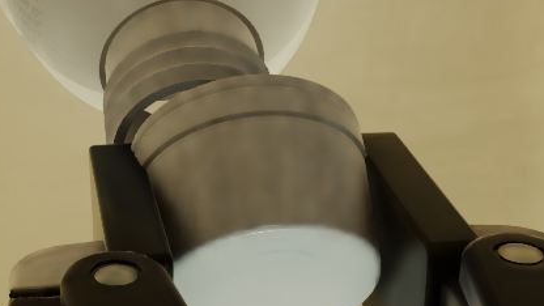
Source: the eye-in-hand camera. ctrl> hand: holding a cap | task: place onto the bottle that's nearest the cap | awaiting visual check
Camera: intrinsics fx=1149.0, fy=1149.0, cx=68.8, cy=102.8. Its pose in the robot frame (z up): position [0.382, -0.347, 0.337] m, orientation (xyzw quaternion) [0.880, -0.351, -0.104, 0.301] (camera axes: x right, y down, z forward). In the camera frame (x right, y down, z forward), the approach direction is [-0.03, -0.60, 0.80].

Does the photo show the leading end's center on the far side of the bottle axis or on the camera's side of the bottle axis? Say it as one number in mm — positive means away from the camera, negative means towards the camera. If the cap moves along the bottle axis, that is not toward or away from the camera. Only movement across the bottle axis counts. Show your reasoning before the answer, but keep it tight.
Leading end at (243, 147), bottle at (196, 147)
Gap along the axis ≈ 5.1 mm
Pushed straight on, it lands at (238, 125)
Its miss has a component of 13.5 px towards the camera
Scale that way ≈ 5.21 px/mm
Offset = 13.5 / 5.21 = 2.6 mm
Final answer: -2.6
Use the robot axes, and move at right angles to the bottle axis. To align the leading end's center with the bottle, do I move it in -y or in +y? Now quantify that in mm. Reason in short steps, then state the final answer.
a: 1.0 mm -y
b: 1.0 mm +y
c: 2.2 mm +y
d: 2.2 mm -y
Move right ≈ -6.6 mm, along [0.87, -0.49, 0.00]
Move away from the camera ≈ 2.6 mm, along [-0.49, -0.87, 0.00]
y: -6.6 × -0.49 + 2.6 × -0.87 = 1.0 mm
Final answer: b
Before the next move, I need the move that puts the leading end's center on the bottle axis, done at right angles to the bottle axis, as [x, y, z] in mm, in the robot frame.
[-7.1, 1.0, 0.0]
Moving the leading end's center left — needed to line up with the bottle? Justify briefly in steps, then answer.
Leading end at (243, 147), bottle at (196, 147)
Gap along the axis ≈ 5.1 mm
Pushed straight on, it lands at (238, 125)
Its miss has a component of 45.2 px right
Scale that way ≈ 6.81 px/mm
Offset = 45.2 / 6.81 = 6.6 mm
Final answer: yes
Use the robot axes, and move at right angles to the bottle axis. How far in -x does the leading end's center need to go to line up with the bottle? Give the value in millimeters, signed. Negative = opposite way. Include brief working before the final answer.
Move right ≈ -6.6 mm, along [0.87, -0.49, 0.00]
Move away from the camera ≈ 2.6 mm, along [-0.49, -0.87, 0.00]
x: -6.6 × 0.87 + 2.6 × -0.49 = -7.0 mm
Final answer: +7.0
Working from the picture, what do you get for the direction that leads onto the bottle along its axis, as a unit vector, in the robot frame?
[0.00, 0.00, -1.00]
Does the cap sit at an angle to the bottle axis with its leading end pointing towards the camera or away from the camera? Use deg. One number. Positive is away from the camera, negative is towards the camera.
-13
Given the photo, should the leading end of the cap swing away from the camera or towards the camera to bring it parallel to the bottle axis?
away
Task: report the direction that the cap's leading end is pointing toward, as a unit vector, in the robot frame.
[0.14, 0.19, -0.97]
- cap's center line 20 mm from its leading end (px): (265, 267)
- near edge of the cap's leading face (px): (229, 75)
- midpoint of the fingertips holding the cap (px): (239, 200)
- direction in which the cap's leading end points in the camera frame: [-0.05, -0.77, 0.63]
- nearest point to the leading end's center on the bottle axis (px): (200, 169)
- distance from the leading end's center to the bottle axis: 7.1 mm
